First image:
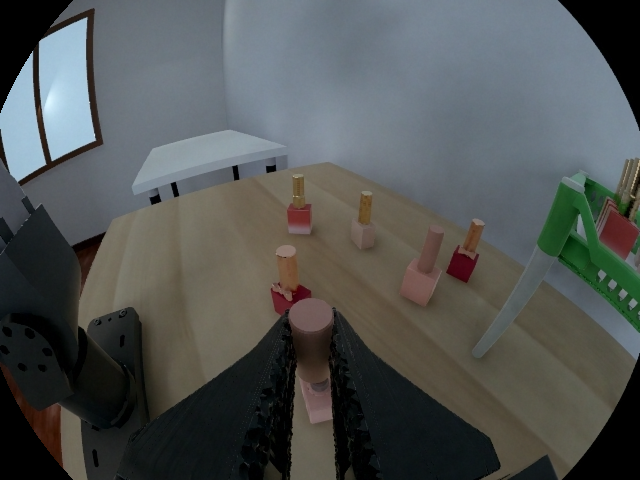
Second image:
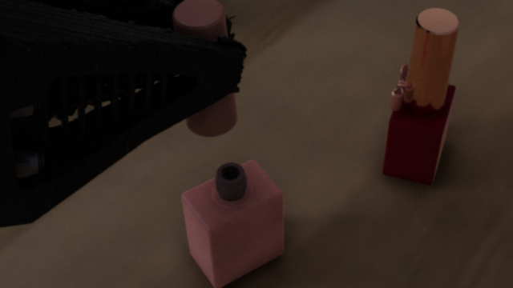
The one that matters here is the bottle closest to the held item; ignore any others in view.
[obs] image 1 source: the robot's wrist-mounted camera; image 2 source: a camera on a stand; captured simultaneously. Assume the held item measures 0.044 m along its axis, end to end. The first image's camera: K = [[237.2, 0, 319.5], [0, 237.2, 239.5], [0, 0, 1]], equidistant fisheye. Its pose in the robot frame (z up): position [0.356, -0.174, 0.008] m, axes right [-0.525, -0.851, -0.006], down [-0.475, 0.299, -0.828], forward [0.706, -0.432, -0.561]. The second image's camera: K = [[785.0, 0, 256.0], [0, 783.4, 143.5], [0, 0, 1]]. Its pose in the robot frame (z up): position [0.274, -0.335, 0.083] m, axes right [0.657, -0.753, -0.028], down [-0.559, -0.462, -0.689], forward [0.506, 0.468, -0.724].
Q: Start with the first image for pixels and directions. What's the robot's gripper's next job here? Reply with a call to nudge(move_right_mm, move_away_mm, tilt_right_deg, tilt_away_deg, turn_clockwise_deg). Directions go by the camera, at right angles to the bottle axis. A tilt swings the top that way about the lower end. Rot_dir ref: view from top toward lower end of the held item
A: nudge(2.6, 4.3, 0, 1, 0)
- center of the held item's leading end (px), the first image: [313, 367]
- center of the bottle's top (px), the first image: [319, 379]
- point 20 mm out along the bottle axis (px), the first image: [319, 364]
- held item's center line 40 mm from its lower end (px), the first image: [311, 320]
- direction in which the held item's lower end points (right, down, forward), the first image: [0.00, 0.82, 0.58]
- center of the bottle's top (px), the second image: [230, 172]
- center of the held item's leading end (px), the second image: [211, 118]
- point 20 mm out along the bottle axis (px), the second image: [227, 133]
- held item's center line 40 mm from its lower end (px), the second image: [199, 22]
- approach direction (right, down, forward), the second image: [0.03, 0.69, 0.72]
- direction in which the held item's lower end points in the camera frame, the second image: [0.05, 0.68, 0.73]
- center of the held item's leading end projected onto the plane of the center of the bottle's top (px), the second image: [216, 171]
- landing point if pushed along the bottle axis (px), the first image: [315, 385]

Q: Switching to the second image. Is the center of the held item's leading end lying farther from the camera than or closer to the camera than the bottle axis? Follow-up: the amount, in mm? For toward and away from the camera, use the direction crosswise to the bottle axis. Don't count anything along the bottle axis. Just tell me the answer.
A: farther, 1.5 mm

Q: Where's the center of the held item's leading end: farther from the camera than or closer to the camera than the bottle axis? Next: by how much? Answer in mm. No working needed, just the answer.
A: farther, 1.5 mm
